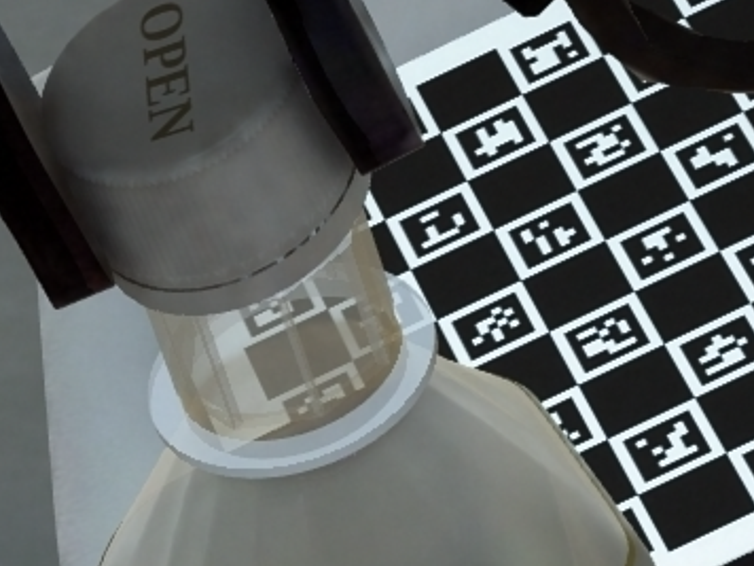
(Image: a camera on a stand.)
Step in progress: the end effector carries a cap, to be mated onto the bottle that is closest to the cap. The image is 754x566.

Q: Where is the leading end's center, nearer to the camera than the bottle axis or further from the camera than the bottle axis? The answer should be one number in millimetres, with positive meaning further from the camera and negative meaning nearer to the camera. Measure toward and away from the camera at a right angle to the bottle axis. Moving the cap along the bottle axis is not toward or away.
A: 0.3

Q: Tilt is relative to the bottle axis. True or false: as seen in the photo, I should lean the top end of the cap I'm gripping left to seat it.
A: False

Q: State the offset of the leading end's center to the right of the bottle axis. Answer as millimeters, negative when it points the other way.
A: 0.1

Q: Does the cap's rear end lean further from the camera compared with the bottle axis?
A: No

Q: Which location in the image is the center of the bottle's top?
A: (244, 231)

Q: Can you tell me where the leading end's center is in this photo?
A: (236, 204)

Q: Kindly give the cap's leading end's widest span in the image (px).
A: 289 px

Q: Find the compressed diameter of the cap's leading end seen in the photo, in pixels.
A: 192 px

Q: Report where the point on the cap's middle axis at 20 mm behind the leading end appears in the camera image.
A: (169, 79)

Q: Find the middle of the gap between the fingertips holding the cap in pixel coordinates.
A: (220, 174)

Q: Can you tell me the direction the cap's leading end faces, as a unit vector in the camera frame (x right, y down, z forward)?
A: [0.33, 0.63, 0.70]

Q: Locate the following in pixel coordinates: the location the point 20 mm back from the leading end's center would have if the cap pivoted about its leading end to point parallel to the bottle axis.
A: (187, 62)

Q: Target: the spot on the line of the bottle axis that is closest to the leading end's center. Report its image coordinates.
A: (235, 206)

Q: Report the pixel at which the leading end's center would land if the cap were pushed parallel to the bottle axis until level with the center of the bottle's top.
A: (245, 230)
